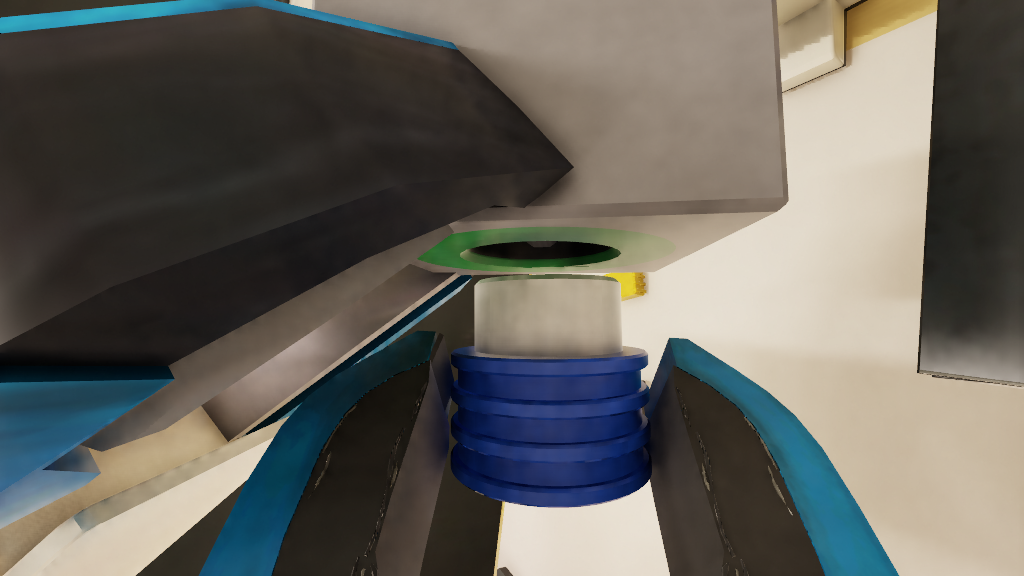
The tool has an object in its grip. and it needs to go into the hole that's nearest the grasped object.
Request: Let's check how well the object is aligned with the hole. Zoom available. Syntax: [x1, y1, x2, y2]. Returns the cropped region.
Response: [410, 210, 720, 520]
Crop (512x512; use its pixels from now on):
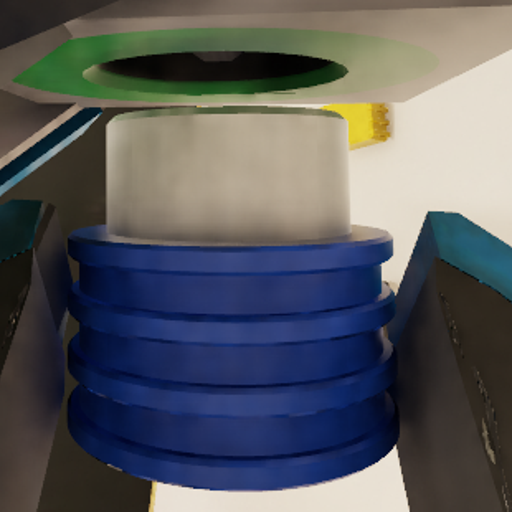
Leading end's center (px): (225, 117)
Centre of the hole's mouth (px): (212, 75)
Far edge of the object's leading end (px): (224, 126)
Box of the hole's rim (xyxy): [86, 50, 338, 92]
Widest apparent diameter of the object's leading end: 241 px
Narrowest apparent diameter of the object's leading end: 22 px
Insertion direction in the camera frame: [-0.01, -1.00, 0.08]
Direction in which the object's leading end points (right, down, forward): [-0.01, -1.00, 0.07]
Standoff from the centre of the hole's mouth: 6.1 mm
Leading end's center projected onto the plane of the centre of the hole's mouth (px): (224, 73)
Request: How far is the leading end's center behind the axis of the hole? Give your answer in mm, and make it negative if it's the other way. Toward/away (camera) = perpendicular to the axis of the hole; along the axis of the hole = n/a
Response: -1.9
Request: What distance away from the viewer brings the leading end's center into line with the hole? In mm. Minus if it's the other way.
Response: 1.9
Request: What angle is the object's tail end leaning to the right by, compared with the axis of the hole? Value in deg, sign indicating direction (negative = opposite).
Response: 0
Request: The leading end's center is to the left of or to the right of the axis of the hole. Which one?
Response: Right
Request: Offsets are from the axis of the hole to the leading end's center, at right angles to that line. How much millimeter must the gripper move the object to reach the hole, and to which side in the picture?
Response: 1.7 mm to the left
